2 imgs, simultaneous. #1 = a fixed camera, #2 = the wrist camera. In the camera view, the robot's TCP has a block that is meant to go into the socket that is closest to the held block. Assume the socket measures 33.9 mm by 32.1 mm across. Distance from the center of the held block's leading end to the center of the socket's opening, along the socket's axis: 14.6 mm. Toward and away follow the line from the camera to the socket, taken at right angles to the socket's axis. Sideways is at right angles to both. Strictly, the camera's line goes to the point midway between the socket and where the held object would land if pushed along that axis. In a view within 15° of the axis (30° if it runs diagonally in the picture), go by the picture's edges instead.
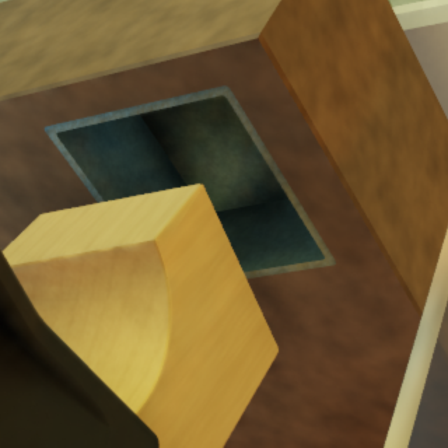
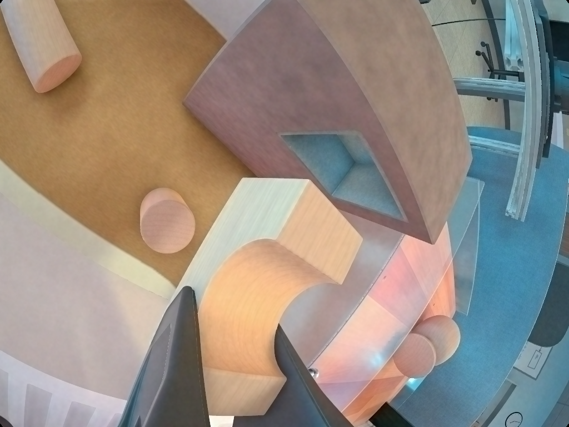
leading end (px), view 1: [161, 282]
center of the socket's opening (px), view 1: [192, 197]
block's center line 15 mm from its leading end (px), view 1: [113, 343]
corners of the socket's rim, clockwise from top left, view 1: [54, 133], [224, 94], [326, 259], [165, 284]
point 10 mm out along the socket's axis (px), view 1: [166, 240]
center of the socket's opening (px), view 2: [340, 174]
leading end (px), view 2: [301, 206]
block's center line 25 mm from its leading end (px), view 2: [259, 282]
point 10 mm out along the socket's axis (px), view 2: [321, 199]
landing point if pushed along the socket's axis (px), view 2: [329, 169]
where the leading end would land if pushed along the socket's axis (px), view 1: [199, 217]
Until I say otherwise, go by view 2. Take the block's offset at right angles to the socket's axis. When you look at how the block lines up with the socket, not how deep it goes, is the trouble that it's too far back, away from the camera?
Yes
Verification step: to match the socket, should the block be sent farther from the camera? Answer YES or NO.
NO
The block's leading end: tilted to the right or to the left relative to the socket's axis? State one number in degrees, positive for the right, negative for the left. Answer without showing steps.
-9
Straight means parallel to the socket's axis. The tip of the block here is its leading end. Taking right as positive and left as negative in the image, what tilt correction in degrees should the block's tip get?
9°
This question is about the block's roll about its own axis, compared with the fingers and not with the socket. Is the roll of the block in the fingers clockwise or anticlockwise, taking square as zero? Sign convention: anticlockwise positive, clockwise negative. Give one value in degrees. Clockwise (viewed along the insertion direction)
-5
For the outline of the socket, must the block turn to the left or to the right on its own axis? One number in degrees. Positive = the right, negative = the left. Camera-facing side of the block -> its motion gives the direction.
-2
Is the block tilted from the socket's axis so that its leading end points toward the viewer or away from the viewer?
away
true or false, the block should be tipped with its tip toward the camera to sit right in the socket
true
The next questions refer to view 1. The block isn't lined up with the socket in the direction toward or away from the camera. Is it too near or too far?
Too far
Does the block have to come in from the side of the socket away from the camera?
Yes
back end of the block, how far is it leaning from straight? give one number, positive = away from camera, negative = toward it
-9°
